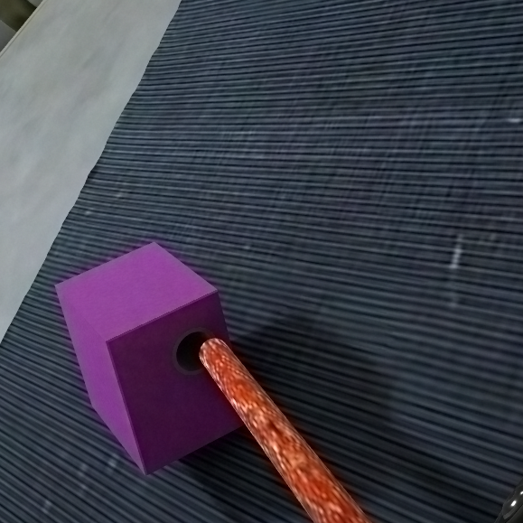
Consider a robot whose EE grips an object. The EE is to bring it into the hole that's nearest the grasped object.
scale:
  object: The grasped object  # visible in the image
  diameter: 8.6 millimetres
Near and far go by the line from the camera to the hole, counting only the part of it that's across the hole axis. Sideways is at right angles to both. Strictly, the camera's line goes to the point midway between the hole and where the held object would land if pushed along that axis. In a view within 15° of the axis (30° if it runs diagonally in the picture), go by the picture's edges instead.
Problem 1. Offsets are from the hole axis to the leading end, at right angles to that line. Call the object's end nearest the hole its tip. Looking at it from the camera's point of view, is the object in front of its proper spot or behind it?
front
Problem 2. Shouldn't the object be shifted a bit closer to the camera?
No
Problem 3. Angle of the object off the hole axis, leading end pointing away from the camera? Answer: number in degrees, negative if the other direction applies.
+15
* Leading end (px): (213,352)
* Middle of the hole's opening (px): (195,351)
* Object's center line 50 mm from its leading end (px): (266,422)
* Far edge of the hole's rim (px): (207,362)
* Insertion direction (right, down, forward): [-0.39, -0.20, 0.90]
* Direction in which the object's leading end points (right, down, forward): [-0.16, -0.09, 0.98]
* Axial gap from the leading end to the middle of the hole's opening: 10.7 mm
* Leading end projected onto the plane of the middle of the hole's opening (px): (196,337)
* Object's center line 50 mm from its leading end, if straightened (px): (312,440)
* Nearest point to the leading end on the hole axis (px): (212,367)
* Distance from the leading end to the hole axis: 4.5 mm
